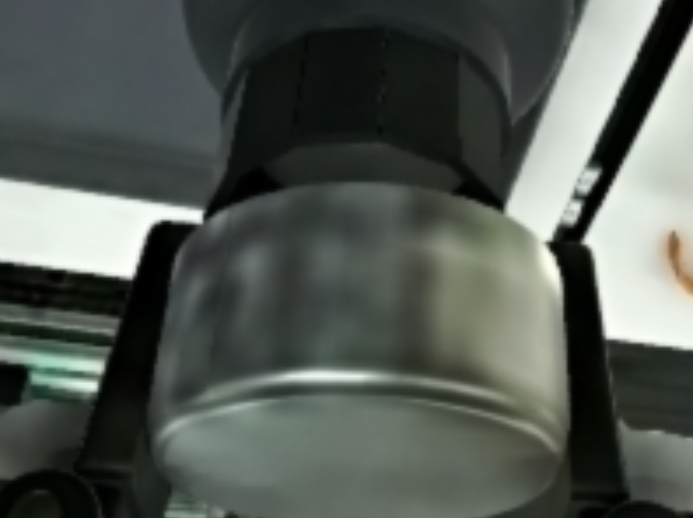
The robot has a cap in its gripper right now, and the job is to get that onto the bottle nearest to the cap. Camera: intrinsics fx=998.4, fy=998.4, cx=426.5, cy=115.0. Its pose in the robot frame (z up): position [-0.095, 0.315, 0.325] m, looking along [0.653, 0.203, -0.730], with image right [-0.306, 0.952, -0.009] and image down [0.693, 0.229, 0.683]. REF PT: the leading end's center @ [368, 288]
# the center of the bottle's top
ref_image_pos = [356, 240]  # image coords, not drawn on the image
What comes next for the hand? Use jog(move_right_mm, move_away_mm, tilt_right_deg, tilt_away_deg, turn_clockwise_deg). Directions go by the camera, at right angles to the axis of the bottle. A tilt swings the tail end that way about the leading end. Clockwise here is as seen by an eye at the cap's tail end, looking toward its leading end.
jog(-2.1, 5.3, -1, -9, 0)
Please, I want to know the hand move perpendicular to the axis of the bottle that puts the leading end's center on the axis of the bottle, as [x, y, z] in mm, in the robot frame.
[5.6, -0.9, 0.0]
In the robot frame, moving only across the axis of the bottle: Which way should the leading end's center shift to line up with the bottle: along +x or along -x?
+x
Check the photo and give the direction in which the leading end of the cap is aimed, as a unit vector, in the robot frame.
[-0.14, -0.05, -0.99]
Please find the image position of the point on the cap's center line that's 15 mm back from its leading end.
[363, 398]
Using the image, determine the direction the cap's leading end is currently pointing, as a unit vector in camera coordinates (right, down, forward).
[0.00, -0.79, 0.62]
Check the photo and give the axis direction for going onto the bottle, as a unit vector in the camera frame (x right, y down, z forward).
[0.01, -0.68, 0.73]
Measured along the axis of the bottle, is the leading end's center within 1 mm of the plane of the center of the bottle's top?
no
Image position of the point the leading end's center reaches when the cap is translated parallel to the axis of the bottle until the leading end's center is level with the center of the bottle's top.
[373, 217]
